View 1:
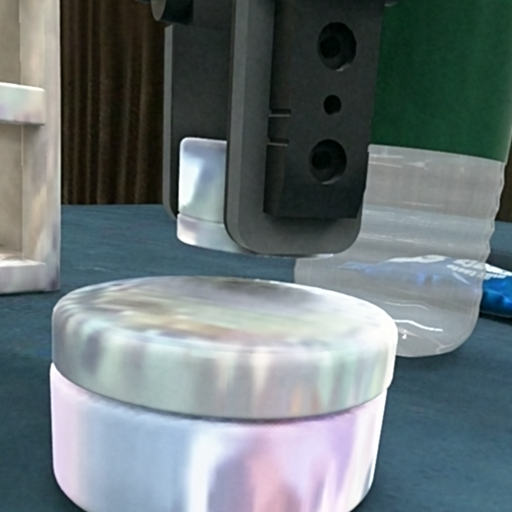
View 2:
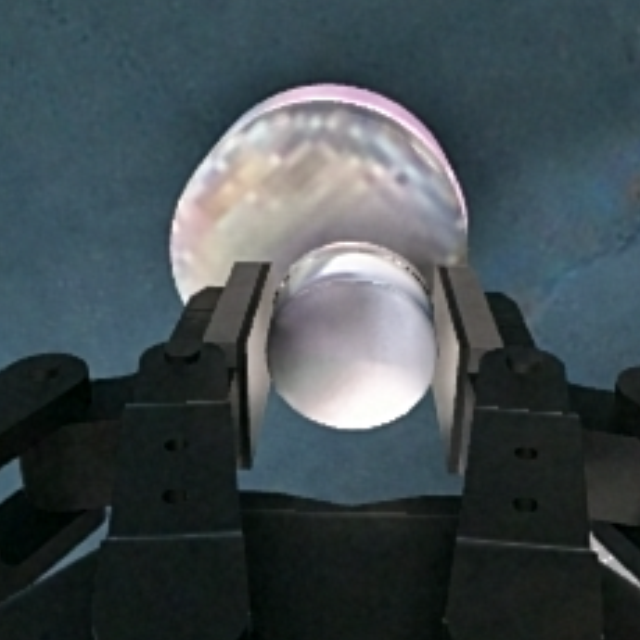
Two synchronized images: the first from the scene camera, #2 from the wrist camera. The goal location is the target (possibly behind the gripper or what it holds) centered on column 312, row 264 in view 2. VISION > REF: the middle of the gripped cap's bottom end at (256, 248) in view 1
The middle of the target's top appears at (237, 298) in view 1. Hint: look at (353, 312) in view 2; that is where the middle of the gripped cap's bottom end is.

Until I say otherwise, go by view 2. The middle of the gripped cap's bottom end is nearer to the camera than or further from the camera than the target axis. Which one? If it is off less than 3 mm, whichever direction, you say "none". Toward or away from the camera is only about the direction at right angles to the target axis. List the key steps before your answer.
View 2: leading end at (353, 312), target at (312, 264)
View 1: leading end at (256, 248), target at (237, 298)
Let g be the gap along the axis, d the offset away from view 2's camera, and s the offset to the right in view 2
s ≈ 8.7 mm
In view 2 it looks 7.8 mm out along the axis: 0.38 g + 0.92 d - 0.06 s = 7.8
In view 1 it looks 9.7 mm out along the axis: 0.98 g + 0.06 d + 0.19 s = 9.7
Solving: g = 7.9 mm, d = 5.8 mm
So: further
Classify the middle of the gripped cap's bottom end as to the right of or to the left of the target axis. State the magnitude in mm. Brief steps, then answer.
Leading end at (353, 312), target at (312, 264)
Gap along the axis ≈ 7.8 mm
Pushed straight on, it lands at (353, 295)
Its miss has a component of 43.8 px to the right
Scale that way ≈ 5.05 px/mm
Offset = 43.8 / 5.05 = 8.7 mm
So: right, 8.7 mm
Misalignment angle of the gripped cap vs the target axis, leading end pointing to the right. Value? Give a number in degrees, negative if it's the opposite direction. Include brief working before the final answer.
Leading end at (353, 312)
10 mm back along its center line: (352, 335)
If it were straight, that would be at (352, 335)
The difference has a component of 0.3 px to the left
At about 5.54 px/mm, that's 0.3 / 5.54 = 0.1 mm
Its back end leans asin(0.1 / 10) = 1° that way, so its leading end points to the right
So: 1
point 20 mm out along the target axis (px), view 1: (245, 184)
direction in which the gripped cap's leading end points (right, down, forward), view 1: [-0.09, 0.96, 0.25]
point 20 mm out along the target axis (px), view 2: (306, 307)
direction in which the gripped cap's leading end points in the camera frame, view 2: [0.07, -0.35, 0.93]
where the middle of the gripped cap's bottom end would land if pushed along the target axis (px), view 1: (253, 289)
